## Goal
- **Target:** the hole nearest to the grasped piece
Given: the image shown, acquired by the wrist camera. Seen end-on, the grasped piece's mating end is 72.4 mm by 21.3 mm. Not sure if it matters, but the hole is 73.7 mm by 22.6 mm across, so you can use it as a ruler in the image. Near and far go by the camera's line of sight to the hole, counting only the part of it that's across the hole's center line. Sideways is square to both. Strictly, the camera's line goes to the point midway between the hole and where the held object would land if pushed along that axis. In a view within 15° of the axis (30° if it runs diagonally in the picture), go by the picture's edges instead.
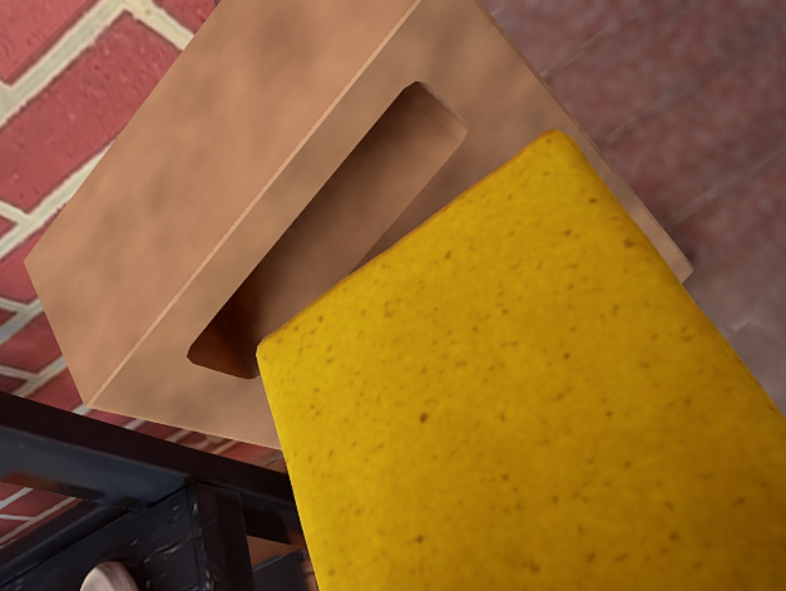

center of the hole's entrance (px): x=328, y=242
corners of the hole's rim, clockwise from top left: x=416, y=73, x=474, y=129, x=255, y=382, x=178, y=359
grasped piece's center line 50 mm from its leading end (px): x=526, y=480
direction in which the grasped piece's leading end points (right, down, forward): [-0.32, -0.72, 0.62]
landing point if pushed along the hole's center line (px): x=372, y=209

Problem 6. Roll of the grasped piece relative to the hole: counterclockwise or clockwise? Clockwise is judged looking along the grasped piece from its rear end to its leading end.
clockwise

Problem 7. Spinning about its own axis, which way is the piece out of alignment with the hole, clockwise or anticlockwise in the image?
It's out clockwise.

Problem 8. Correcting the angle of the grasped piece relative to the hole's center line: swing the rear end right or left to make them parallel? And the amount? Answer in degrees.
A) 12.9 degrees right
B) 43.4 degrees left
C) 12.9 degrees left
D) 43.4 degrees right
A

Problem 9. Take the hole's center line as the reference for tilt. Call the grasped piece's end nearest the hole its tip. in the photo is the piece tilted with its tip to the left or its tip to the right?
right
